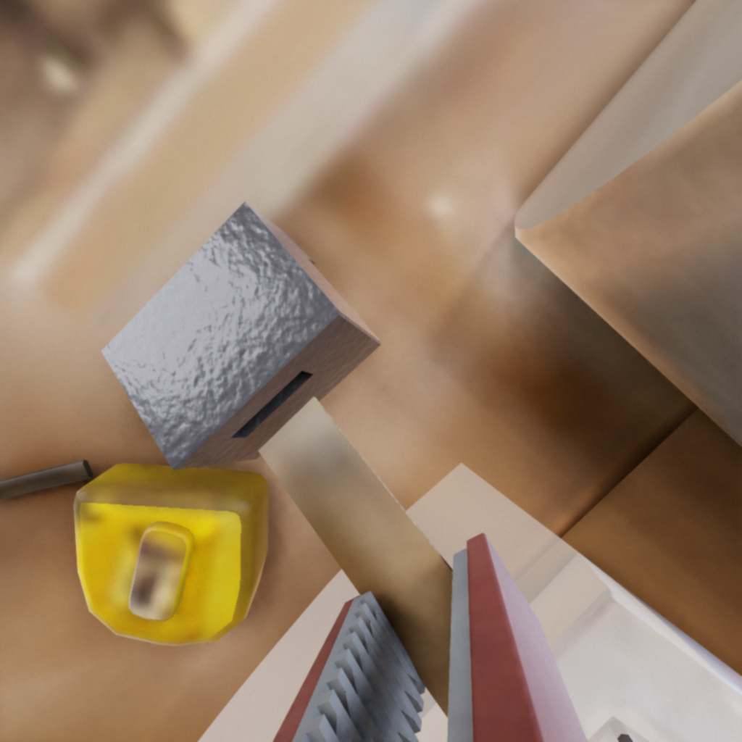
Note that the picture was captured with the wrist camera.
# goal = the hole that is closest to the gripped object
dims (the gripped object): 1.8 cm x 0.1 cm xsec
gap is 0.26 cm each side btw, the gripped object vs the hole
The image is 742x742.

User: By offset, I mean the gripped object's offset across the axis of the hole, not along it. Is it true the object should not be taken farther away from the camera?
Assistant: No
